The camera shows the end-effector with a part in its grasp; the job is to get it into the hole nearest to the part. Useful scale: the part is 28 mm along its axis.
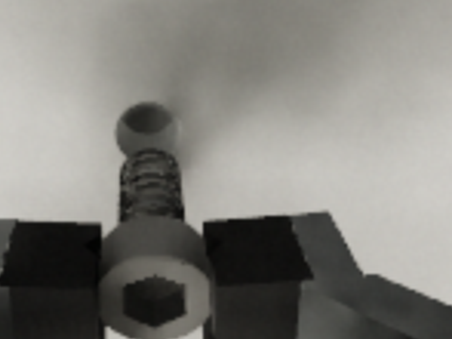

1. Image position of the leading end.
[149, 172]

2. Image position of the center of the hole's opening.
[148, 133]

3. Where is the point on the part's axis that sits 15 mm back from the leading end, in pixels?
[152, 233]

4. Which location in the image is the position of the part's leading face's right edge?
[180, 171]

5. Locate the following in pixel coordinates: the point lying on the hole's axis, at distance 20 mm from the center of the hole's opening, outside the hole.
[150, 185]

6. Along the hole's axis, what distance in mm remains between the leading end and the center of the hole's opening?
2 mm

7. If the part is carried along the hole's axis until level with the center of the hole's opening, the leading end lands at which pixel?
[149, 167]

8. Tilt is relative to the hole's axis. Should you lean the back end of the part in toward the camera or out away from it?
toward

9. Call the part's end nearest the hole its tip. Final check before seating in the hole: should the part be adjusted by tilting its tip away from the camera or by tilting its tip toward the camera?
It should be adjusted by tilting its tip 10° away from the camera.

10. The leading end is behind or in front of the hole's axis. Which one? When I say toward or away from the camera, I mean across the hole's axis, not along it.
Behind

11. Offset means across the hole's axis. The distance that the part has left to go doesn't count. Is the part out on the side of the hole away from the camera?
Yes

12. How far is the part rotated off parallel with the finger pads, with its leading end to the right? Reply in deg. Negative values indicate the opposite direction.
0

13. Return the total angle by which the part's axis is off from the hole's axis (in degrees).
10
